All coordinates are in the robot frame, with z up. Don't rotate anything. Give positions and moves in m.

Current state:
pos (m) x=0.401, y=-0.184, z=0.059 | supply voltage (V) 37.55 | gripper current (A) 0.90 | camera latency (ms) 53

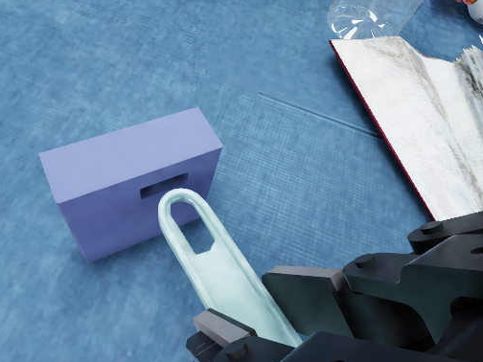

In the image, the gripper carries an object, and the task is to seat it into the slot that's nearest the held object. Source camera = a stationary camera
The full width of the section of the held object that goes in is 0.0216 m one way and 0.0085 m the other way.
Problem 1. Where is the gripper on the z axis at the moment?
0.059 m
